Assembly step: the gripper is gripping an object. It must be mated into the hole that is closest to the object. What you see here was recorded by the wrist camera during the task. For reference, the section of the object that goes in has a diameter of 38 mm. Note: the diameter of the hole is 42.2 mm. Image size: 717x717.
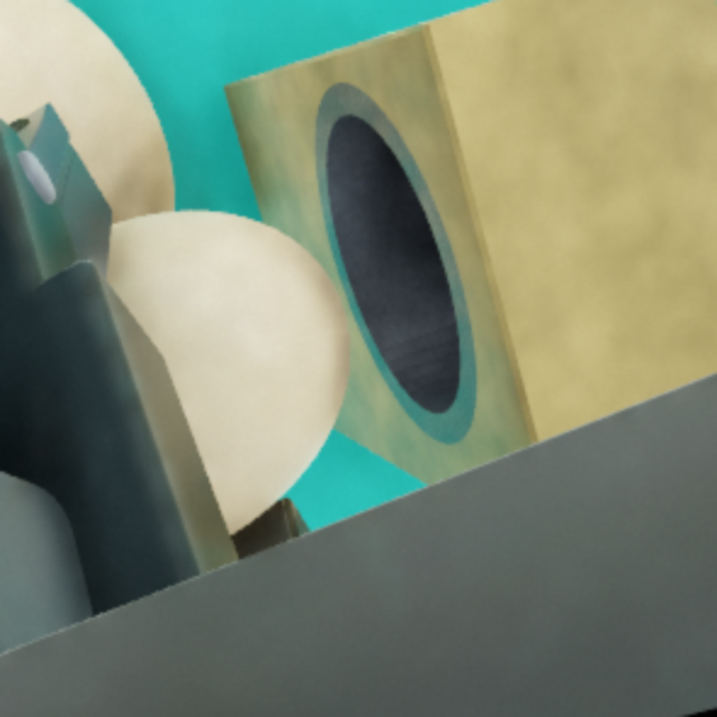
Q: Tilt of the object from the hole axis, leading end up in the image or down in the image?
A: Up
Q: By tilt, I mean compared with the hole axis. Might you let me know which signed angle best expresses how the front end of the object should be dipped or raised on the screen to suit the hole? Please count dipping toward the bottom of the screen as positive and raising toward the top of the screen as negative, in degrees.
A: +12°
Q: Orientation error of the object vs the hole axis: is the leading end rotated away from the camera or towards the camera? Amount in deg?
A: 3 degrees towards
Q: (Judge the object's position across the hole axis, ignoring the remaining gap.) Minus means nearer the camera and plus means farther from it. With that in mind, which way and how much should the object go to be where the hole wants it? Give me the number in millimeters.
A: +8.7 mm
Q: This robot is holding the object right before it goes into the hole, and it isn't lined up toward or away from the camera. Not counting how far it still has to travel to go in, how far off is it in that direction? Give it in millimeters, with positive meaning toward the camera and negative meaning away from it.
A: +8.7 mm
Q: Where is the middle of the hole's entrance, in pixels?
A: [388, 266]
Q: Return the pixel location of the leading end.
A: [328, 282]
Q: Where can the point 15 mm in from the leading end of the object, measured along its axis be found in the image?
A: [229, 341]
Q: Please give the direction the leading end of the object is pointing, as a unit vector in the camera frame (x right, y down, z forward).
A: [0.86, -0.51, 0.05]
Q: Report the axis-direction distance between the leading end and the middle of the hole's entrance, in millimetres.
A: 10.8
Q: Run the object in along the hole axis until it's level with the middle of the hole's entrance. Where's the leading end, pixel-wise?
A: [406, 255]
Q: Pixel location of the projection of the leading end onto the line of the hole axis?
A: [314, 291]
